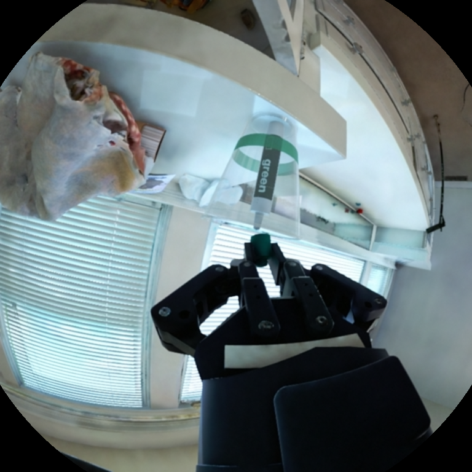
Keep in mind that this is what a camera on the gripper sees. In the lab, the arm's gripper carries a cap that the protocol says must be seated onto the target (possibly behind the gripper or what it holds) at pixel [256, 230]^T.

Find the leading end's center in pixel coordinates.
[260, 236]

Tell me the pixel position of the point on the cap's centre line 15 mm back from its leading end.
[261, 252]

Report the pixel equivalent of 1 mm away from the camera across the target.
0.1

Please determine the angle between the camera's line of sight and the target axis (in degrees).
86

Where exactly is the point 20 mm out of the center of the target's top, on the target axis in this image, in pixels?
[251, 252]

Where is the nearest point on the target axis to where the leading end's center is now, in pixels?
[255, 235]

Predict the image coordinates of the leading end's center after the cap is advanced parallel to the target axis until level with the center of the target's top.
[261, 231]

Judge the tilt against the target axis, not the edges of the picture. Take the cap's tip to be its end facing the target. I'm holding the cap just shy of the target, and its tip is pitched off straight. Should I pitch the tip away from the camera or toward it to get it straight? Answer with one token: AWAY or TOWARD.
TOWARD

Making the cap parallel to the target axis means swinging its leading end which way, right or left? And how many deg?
14 deg right

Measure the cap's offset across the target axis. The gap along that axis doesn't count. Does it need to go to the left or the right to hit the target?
left

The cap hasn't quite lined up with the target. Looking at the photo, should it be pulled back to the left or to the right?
It should be pulled back to the left.
